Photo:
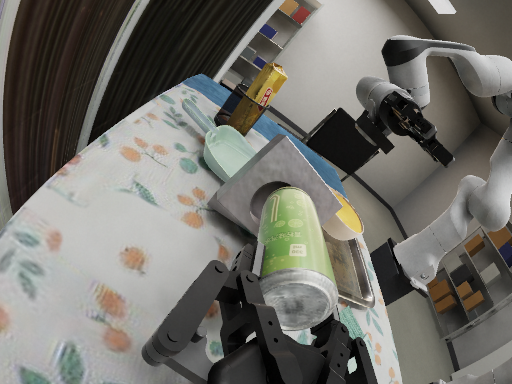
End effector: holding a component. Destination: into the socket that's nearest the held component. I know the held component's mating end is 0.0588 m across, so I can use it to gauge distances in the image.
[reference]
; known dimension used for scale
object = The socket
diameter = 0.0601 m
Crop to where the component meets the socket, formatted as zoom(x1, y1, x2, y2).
zoom(230, 100, 480, 350)
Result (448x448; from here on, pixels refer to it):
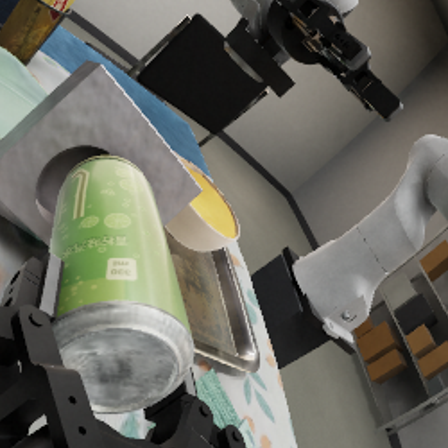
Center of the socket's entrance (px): (82, 191)
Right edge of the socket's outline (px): (126, 188)
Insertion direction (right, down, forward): [-0.15, -0.30, 0.94]
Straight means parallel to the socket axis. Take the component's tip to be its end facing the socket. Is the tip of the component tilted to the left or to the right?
The tip is tilted to the right.
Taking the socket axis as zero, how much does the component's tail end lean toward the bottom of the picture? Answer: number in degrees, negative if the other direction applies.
3
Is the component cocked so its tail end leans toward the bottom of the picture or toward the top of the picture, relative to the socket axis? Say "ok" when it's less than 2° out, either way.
Down
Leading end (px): (105, 197)
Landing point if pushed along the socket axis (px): (101, 191)
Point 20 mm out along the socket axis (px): (89, 203)
